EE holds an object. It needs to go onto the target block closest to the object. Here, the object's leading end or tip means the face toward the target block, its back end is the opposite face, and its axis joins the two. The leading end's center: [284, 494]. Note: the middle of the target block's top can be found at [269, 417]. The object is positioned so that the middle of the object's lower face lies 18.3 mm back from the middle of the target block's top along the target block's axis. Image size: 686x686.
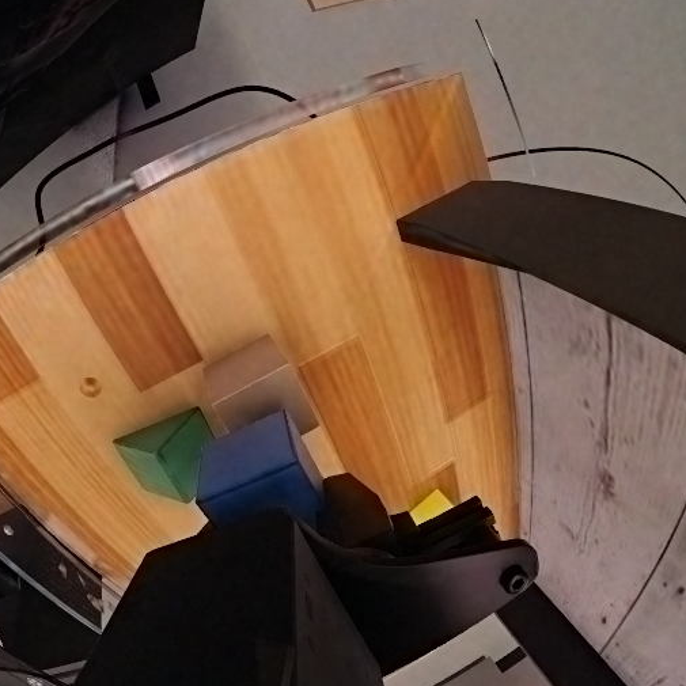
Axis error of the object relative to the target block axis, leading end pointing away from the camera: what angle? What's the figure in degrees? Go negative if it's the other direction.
7
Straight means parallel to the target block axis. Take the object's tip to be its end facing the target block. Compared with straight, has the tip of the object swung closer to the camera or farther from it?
farther
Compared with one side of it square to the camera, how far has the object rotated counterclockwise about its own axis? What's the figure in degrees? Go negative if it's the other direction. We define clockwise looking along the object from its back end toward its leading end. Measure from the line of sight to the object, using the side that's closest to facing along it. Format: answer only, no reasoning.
18
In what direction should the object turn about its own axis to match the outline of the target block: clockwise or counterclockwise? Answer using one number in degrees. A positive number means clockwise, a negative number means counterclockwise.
0
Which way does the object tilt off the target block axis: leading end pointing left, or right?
Right
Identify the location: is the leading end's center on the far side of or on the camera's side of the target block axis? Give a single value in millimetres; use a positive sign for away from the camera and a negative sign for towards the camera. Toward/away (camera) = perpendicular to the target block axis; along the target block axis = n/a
18.9
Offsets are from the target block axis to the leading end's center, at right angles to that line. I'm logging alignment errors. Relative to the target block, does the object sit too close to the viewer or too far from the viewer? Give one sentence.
It sits too far from the viewer.
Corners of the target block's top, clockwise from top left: [209, 405], [290, 362], [322, 426], [250, 465]
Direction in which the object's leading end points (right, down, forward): [-0.11, -0.29, 0.95]
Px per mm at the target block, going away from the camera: 2.4
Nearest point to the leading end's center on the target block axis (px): [283, 447]
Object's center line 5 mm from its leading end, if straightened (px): [288, 504]
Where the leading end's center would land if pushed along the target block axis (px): [270, 462]
